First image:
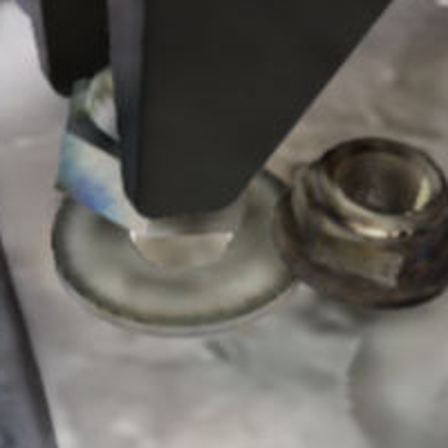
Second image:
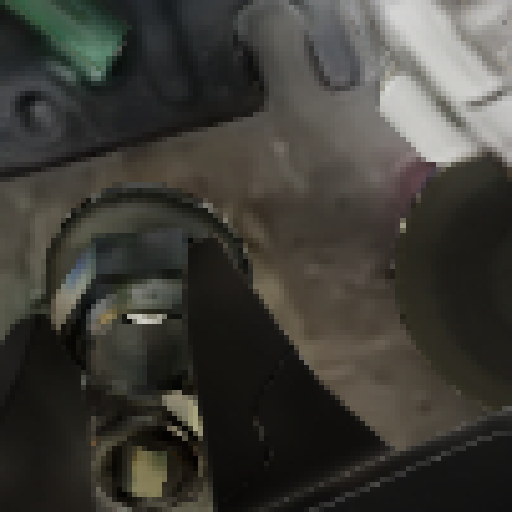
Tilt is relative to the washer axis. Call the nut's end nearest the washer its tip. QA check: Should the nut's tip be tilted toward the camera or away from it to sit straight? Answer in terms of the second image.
The tip should be tilted 11° away from the camera.
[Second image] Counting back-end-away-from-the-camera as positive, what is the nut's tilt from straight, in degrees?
11 degrees
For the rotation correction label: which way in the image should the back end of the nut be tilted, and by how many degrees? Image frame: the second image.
Left, 16°
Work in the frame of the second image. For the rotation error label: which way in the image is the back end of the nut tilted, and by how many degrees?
Right, 16°
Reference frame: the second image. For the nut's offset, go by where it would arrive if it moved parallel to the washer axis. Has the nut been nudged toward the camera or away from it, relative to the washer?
Toward it
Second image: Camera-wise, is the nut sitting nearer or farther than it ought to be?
nearer
